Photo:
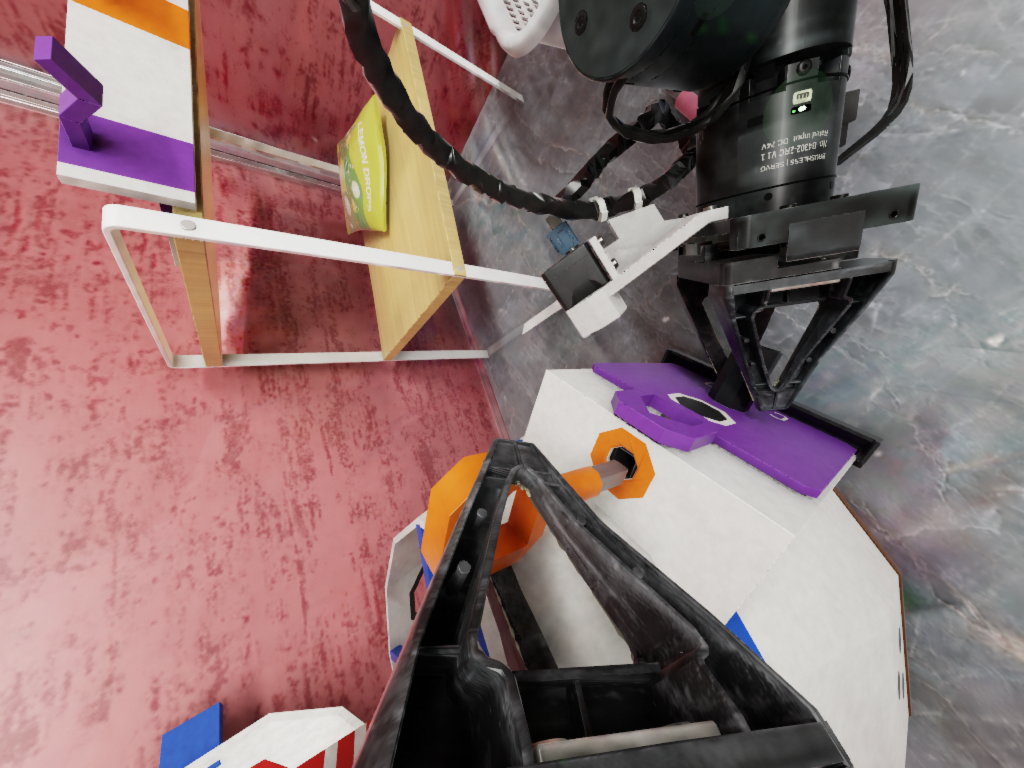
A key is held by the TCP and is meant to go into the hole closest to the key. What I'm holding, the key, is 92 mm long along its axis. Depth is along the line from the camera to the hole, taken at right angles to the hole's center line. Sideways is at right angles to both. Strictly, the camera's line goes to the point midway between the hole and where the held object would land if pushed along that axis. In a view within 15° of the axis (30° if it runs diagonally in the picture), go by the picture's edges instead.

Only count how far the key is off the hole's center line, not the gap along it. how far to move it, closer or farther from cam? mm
farther, 3 mm
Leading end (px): (621, 470)
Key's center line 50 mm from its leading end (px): (540, 498)
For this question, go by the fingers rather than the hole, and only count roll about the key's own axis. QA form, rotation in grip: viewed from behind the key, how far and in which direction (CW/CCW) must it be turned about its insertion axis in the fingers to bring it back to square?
13° CW
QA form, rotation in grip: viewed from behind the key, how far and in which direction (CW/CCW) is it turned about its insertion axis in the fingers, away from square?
13° CCW
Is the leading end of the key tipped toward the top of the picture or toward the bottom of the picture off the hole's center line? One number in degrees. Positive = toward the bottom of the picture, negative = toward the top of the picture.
0
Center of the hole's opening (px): (620, 463)
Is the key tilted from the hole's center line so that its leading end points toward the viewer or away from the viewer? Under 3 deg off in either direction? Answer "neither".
neither
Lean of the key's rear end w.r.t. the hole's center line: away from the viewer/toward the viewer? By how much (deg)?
Away, 1 deg
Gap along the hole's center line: 0.004 m
